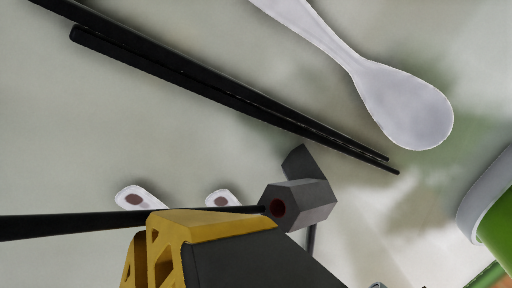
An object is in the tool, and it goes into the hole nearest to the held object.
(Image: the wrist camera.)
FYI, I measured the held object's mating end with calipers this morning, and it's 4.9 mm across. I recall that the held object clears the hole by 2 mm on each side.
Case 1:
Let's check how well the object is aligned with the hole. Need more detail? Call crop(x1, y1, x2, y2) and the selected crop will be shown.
crop(210, 150, 310, 250)
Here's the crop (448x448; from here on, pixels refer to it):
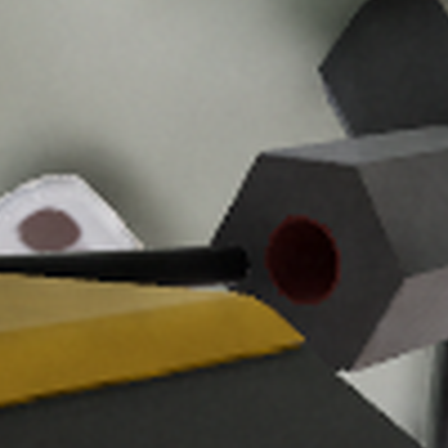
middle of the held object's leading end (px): (239, 263)
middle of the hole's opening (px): (302, 260)
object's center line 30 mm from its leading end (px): (55, 277)
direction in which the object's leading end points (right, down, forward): [0.62, 0.10, 0.78]
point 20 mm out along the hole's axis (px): (193, 287)
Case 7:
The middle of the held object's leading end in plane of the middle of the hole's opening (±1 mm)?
yes
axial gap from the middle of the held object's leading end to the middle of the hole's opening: 0.001 m
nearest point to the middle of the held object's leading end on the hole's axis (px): (300, 261)
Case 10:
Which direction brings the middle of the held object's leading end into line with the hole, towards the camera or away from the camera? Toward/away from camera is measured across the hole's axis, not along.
towards
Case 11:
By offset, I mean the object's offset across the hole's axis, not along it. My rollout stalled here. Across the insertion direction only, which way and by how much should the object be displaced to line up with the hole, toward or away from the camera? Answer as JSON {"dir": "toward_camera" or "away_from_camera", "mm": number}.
{"dir": "toward_camera", "mm": 8}
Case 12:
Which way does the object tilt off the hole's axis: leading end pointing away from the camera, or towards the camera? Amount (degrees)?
0°
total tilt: 5°
